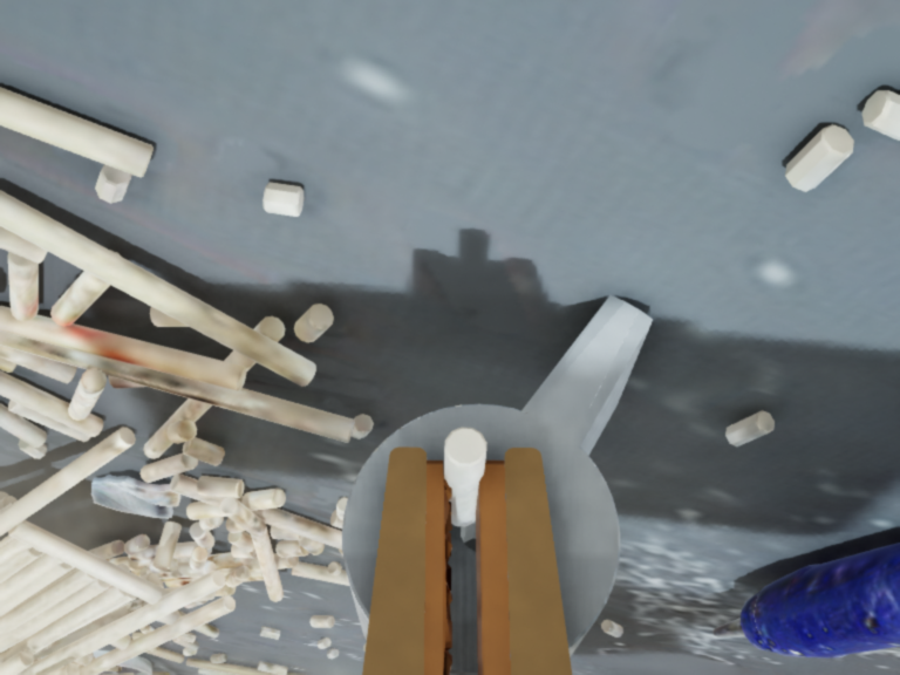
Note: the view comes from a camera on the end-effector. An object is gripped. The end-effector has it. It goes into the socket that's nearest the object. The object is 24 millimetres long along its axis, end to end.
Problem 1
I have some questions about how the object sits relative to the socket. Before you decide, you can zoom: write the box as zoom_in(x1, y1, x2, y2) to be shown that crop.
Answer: zoom_in(360, 390, 560, 590)
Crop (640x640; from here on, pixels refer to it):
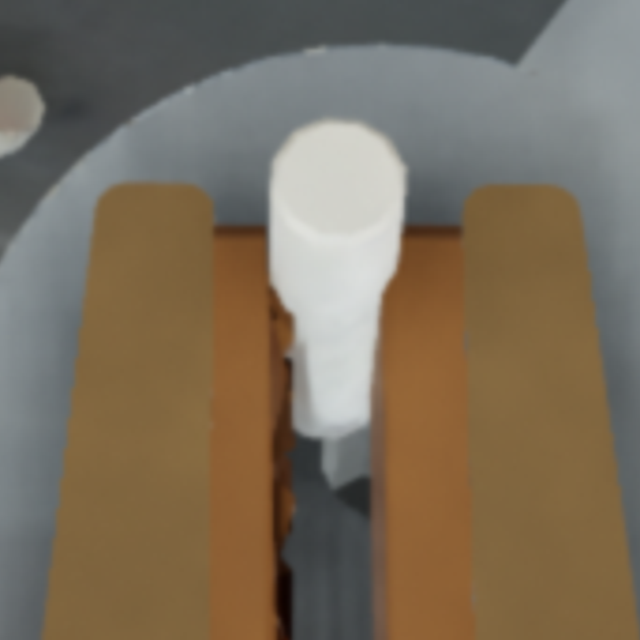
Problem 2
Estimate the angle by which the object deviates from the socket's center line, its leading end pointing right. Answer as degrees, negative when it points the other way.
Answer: 1
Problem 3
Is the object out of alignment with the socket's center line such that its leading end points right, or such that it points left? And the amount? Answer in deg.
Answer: Right, 1 degree
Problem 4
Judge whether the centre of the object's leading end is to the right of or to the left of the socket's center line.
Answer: Left
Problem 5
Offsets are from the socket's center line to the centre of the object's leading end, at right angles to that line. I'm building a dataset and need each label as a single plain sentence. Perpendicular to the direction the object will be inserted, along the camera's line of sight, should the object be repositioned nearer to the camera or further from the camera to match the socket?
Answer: It should be repositioned further from the camera.
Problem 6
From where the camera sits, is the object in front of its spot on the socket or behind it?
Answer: in front
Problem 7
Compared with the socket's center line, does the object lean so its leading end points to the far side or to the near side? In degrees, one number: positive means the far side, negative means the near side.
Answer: 0
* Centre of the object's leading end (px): [324, 384]
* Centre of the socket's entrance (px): [389, 454]
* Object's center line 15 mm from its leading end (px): [333, 261]
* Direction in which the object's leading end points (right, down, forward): [-0.01, 0.44, 0.90]
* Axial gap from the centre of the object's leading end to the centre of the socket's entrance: 0.0112 m
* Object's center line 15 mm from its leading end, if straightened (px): [337, 262]
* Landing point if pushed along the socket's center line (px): [317, 460]
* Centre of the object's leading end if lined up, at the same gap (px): [402, 377]
